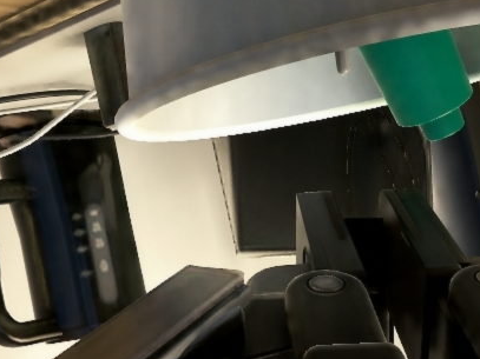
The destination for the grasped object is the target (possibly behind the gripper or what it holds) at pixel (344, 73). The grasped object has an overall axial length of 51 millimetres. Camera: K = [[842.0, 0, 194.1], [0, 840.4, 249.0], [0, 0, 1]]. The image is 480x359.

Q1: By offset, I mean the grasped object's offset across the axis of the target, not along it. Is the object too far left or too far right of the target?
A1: left
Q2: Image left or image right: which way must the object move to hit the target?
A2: Image right
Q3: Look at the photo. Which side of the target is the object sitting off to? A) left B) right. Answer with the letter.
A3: A
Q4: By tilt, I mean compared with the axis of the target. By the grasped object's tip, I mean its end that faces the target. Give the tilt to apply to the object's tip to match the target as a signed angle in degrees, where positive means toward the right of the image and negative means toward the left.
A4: -10°
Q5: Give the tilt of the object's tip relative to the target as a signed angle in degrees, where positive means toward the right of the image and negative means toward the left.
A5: +10°
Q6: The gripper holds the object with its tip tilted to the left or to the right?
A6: The tip is tilted to the right.
